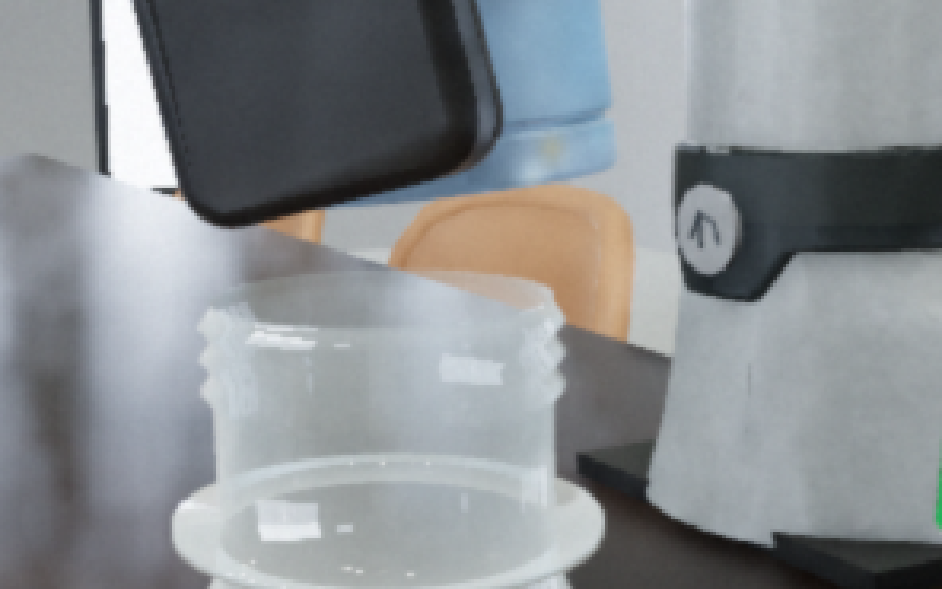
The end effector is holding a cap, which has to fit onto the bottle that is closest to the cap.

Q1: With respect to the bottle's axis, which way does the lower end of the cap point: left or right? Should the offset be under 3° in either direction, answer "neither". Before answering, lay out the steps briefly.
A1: Lower end at (417, 186)
10 mm back along its center line: (403, 58)
If it were straight, that would be at (413, 57)
The difference has a component of 10.4 px left
At about 12.99 px/mm, that's 10.4 / 12.99 = 0.8 mm
Its top leans asin(0.8 / 10) = 5° that way, so its lower end points right
Final answer: right
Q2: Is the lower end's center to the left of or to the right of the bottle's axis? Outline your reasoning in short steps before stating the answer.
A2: Lower end at (417, 186), bottle at (380, 303)
Gap along the axis ≈ 7.9 mm
Pushed straight on, it lands at (419, 286)
Its miss has a component of 39.6 px right
Scale that way ≈ 13.14 px/mm
Offset = 39.6 / 13.14 = 3.0 mm
Final answer: right
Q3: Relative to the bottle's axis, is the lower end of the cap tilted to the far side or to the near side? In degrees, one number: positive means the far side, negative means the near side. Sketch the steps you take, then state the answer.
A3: If it were straight, the cap would be seen about 84° from end-on
It's seen about 86° from end-on
Its top leans 86 - 84 = 2° to the far side, so its lower end points to the near side
Final answer: -2
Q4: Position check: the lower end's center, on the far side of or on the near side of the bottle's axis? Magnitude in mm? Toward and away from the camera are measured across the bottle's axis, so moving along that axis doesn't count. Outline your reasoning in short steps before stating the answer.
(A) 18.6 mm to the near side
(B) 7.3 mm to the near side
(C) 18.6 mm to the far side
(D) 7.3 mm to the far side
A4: Lower end at (417, 186), bottle at (380, 303)
Gap along the axis ≈ 7.9 mm
Pushed straight on, it lands at (419, 286)
Its miss has a component of 16.0 px to the far side
Scale that way ≈ 2.18 px/mm
Offset = 16.0 / 2.18 = 7.3 mm
Final answer: D
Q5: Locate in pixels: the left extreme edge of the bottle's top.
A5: (199, 307)
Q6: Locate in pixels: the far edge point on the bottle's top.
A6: (381, 275)
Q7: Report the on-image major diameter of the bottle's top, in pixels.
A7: 364 px
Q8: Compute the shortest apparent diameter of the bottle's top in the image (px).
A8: 63 px
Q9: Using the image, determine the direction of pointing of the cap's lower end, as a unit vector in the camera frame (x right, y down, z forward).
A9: [0.11, 0.99, 0.09]
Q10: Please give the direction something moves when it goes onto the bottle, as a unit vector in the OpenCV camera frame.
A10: [0.03, 0.99, 0.13]
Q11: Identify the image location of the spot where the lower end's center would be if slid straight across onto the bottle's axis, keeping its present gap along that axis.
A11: (377, 197)
